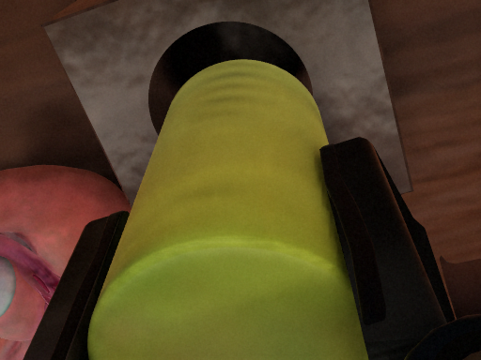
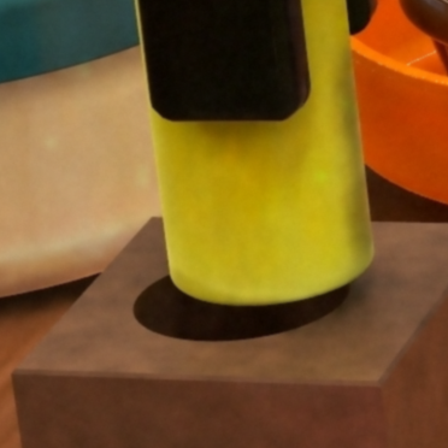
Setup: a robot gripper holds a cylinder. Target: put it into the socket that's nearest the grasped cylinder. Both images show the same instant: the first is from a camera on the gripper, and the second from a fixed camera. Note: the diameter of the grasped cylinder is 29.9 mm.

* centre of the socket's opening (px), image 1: (230, 104)
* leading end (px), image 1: (243, 135)
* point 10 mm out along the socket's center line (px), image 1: (228, 124)
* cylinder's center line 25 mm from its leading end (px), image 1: (241, 200)
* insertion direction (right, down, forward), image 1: [0.02, -0.47, 0.89]
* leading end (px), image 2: (272, 266)
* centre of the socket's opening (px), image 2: (241, 297)
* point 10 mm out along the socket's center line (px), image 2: (233, 234)
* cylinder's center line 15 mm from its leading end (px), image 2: (261, 171)
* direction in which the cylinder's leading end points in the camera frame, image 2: [0.12, 0.92, 0.39]
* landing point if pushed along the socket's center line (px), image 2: (276, 295)
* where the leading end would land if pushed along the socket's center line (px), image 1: (243, 126)

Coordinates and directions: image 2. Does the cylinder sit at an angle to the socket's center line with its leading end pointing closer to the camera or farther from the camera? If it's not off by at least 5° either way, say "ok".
ok

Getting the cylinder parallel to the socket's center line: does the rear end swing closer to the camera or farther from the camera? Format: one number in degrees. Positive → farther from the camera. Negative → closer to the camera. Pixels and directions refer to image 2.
0

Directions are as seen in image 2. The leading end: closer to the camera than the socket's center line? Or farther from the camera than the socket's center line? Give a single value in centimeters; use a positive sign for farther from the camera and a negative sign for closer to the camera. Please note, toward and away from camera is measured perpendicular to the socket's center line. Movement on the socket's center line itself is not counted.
-0.1

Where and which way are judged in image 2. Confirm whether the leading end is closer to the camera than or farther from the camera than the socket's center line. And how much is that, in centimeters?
0.1 cm closer

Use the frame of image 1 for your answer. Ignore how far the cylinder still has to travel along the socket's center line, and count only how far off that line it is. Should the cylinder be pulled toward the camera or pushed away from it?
pulled

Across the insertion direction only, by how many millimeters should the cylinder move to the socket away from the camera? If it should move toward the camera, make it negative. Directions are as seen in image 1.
-4 mm

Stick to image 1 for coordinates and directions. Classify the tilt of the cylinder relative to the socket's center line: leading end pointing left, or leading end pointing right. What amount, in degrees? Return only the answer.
0°

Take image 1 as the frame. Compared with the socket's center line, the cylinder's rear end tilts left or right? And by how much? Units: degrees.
0°
